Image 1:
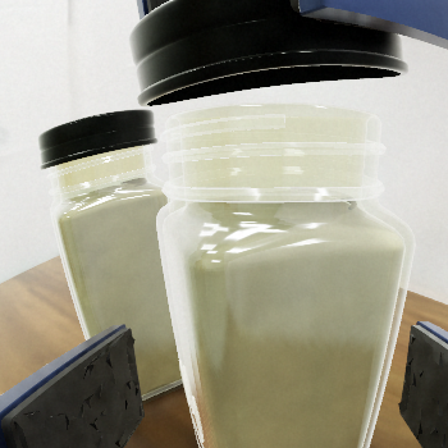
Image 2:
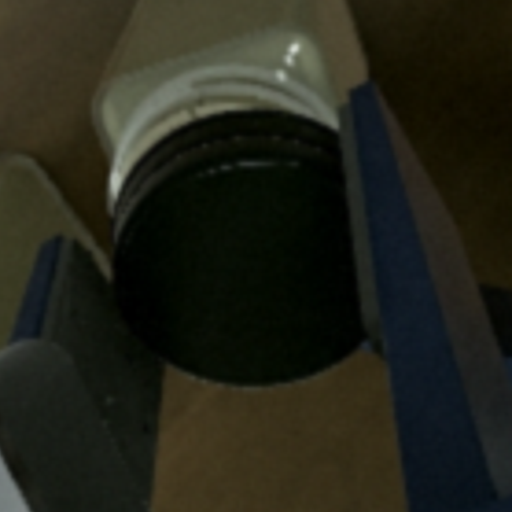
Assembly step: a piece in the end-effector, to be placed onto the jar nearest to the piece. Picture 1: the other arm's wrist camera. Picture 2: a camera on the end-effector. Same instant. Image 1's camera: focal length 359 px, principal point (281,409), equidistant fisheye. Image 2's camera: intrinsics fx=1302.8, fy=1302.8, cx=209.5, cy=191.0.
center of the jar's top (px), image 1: (273,110)
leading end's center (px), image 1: (272,80)
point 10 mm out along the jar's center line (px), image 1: (273,58)
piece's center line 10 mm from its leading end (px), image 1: (264,26)
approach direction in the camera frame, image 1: [-0.01, 0.72, 0.69]
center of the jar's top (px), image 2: (228,213)
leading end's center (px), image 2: (252,231)
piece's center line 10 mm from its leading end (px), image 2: (254,270)
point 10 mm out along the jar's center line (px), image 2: (224,242)
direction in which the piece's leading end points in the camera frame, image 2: [0.00, -0.52, 0.85]
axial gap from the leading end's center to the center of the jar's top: 5.2 mm
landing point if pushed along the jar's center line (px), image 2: (254,216)
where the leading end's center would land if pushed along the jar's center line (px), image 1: (272,109)
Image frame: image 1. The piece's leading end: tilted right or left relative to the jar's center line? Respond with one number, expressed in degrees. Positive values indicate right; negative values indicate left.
+8
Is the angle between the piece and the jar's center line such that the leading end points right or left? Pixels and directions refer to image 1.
right
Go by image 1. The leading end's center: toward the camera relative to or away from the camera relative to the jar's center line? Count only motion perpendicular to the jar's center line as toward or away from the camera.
toward
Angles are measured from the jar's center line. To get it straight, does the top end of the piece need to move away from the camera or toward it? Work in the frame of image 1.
Away
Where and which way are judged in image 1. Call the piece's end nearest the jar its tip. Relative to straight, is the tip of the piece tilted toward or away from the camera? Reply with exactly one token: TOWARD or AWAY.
AWAY
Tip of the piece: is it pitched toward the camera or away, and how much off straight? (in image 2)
Toward, 7°
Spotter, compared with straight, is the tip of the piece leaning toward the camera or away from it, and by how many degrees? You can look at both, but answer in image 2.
Toward the camera, 7°
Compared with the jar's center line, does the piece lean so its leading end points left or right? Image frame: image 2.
left
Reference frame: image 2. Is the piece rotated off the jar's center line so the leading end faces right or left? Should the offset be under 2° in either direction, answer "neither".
left
